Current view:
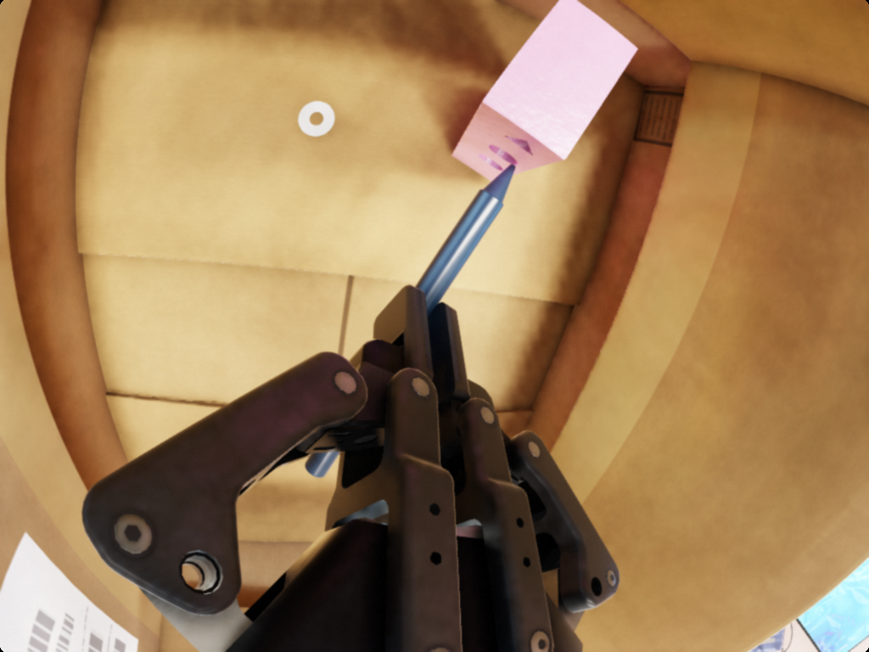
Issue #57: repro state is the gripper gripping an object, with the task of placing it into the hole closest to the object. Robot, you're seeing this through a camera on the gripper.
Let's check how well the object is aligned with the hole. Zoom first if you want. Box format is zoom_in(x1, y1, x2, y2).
zoom_in(450, 110, 580, 240)
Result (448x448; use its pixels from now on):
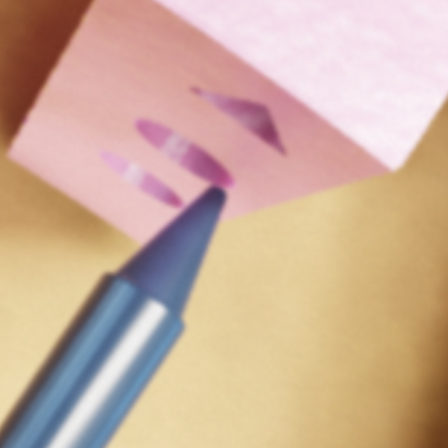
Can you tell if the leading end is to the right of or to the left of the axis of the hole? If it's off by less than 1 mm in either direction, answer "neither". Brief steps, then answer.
Leading end at (220, 189), hole at (184, 153)
Gap along the axis ≈ 2.4 mm
Pushed straight in, it lands at (233, 170)
Its miss has a component of 49.2 px to the right
Scale that way ≈ 9.8 px/mm
Offset = 49.2 / 9.8 = 5.0 mm
Answer: Right
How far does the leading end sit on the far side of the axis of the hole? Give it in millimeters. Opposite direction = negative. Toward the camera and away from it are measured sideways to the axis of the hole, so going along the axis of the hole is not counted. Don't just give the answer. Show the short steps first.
Leading end at (220, 189), hole at (184, 153)
Gap along the axis ≈ 2.4 mm
Pushed straight in, it lands at (233, 170)
Its miss has a component of 13.1 px nearer to the camera
Scale that way ≈ 2.18 px/mm
Offset = 13.1 / 2.18 = 6.0 mm
Answer: -6.0
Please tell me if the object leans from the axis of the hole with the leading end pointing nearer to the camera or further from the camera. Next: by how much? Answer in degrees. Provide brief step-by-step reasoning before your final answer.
If it were straight, the object would be seen about 77° from end-on
It's seen about 72° from end-on
Its rear end leans 77 - 72 = 5° nearer to the camera, so its leading end points further from the camera
Answer: Further, 5°
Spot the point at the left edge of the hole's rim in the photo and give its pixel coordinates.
(133, 120)
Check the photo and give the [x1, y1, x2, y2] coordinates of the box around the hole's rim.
[133, 118, 235, 188]
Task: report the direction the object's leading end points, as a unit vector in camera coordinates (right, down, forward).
[0.55, -0.82, -0.17]
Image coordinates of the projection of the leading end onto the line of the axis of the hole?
(172, 171)
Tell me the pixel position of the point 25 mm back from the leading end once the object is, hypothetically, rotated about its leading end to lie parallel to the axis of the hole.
(84, 390)
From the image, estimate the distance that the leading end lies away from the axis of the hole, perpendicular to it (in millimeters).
7.8 mm
